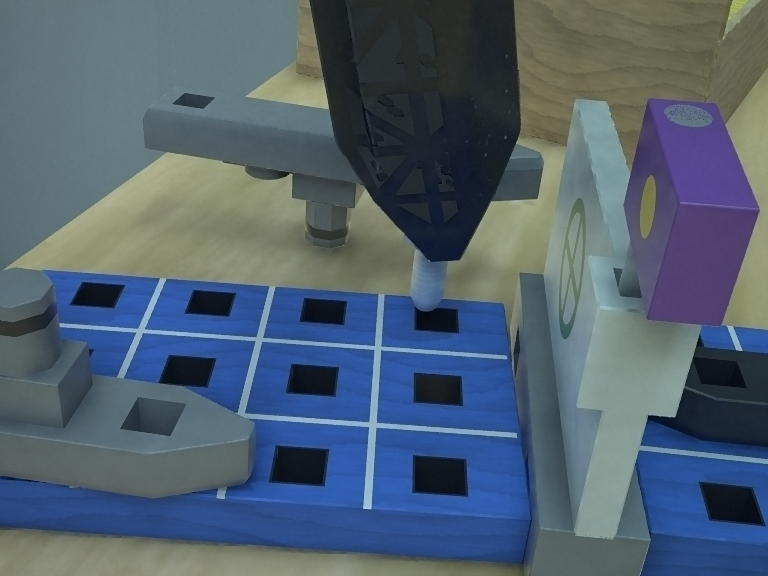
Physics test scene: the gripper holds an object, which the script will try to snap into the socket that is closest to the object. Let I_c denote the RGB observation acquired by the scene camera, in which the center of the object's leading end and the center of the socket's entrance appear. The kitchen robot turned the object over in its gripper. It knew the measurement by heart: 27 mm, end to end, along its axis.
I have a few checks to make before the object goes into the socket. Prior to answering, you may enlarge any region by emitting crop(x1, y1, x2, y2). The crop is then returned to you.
crop(360, 250, 470, 360)
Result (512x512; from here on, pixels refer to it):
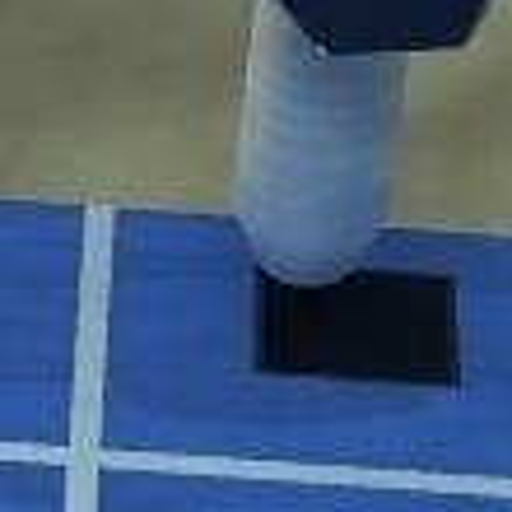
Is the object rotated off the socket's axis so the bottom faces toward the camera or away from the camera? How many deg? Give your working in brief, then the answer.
If it were straight, the object would be seen about 57° from end-on
It's seen about 53° from end-on
Its back end leans 57 - 53 = 4° toward the camera, so its bottom points away from the camera
Answer: Away, 4 degrees
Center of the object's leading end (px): (303, 260)
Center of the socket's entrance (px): (356, 323)
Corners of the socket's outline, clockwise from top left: (262, 265), (447, 279), (452, 384), (261, 369)
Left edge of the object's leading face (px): (241, 252)
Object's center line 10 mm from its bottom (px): (328, 62)
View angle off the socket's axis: 57 degrees
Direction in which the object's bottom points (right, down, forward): [-0.08, 0.81, 0.59]
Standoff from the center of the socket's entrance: 3.0 mm
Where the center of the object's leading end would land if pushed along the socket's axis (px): (296, 321)
